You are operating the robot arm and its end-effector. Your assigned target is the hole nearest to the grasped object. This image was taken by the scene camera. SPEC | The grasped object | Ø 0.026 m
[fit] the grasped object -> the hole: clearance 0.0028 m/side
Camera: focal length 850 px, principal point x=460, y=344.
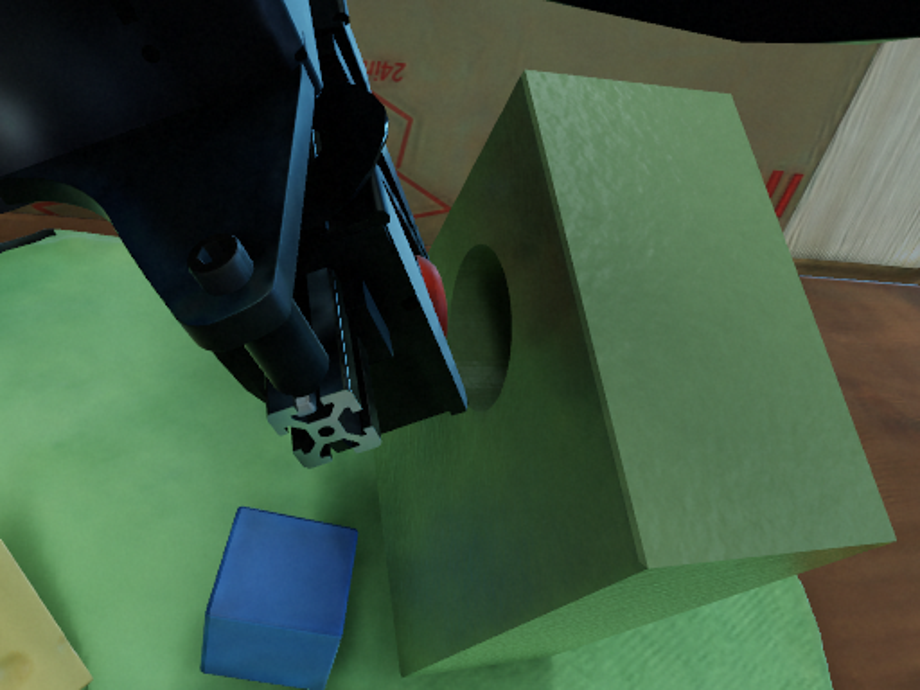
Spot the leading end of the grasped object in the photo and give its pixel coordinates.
x=444, y=304
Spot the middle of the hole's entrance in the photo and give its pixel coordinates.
x=477, y=328
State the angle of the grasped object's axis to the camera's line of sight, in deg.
82°
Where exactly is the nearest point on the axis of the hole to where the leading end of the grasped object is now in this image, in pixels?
x=429, y=328
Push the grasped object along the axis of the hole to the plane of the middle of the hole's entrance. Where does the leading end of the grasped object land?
x=495, y=304
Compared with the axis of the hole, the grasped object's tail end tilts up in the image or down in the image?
down
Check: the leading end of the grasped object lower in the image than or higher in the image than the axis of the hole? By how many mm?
higher, 4.3 mm
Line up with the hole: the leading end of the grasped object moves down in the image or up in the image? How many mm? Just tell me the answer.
down, 4.3 mm
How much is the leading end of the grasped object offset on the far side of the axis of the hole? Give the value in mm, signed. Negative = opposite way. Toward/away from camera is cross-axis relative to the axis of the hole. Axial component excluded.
-8.6
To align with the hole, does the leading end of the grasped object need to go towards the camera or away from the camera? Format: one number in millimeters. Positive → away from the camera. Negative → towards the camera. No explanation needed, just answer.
8.6
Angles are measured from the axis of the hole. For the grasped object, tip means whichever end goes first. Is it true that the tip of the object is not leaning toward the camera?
No
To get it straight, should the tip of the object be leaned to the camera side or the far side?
Lean it 11° to the far side.
